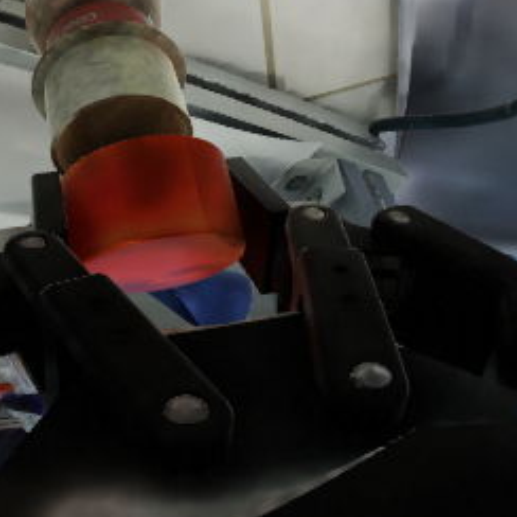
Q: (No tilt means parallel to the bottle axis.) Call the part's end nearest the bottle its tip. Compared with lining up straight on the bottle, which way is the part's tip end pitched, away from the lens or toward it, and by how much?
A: Toward the lens, 13°
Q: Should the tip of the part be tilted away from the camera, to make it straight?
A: Yes
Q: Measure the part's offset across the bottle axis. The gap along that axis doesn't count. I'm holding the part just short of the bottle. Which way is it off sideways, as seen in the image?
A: Right.
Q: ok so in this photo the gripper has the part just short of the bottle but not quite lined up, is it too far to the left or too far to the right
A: too far to the right
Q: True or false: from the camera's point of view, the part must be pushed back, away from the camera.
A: False
